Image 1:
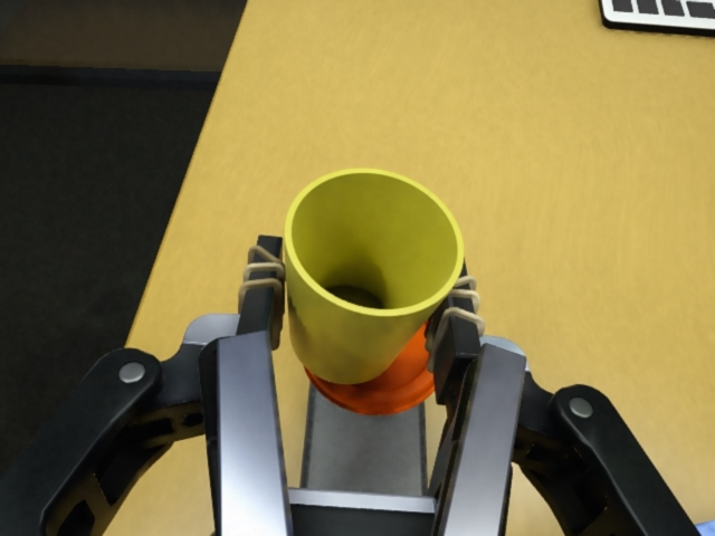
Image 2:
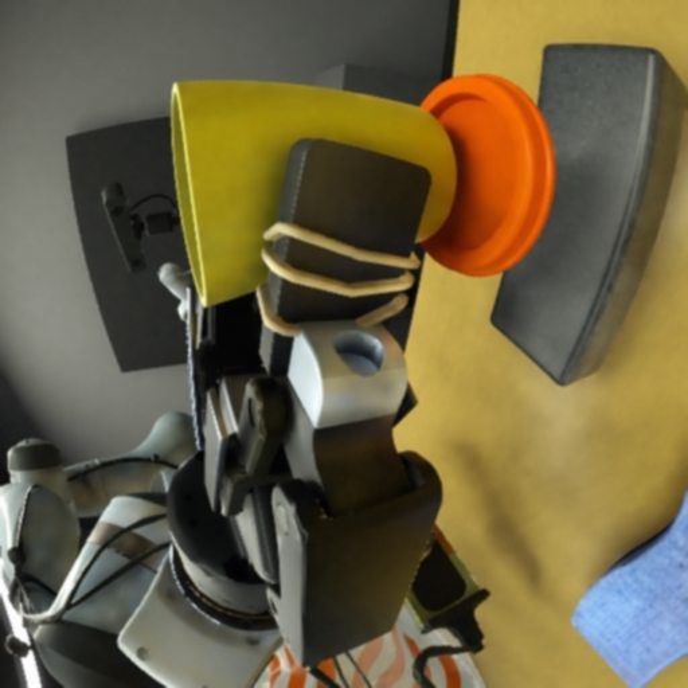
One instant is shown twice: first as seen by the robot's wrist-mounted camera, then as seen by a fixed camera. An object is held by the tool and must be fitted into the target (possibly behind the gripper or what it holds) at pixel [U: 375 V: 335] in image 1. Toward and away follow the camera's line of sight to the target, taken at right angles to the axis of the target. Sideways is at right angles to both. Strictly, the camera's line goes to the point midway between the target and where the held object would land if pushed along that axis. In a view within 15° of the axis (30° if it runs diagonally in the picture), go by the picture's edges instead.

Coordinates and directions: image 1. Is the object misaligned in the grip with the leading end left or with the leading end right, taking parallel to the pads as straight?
Left
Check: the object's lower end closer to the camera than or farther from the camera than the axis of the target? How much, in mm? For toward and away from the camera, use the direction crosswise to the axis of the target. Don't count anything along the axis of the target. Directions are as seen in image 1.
2.6 mm closer
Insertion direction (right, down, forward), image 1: [0.00, 0.59, 0.81]
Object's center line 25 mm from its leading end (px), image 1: [357, 294]
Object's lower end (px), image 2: [406, 174]
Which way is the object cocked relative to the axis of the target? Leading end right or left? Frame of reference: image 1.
Left
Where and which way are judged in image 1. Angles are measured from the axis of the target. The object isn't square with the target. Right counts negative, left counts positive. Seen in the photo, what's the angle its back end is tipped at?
-10°
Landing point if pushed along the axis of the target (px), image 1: [345, 342]
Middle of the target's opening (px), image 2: [452, 171]
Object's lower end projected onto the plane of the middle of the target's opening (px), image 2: [428, 175]
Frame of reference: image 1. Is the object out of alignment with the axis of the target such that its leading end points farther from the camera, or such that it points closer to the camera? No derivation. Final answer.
Farther
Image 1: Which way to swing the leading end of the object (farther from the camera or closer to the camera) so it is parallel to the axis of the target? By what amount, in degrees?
2 degrees closer
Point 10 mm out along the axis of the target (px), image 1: [376, 320]
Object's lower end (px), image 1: [344, 332]
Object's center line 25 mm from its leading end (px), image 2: [316, 177]
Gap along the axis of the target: 6.8 mm
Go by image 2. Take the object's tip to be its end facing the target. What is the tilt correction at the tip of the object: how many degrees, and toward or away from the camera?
9° toward the camera
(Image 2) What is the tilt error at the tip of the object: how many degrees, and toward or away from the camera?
9° away from the camera
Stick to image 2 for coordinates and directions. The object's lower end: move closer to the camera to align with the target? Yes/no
Yes
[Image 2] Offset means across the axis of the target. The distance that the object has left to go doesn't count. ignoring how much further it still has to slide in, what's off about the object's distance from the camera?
it's too far
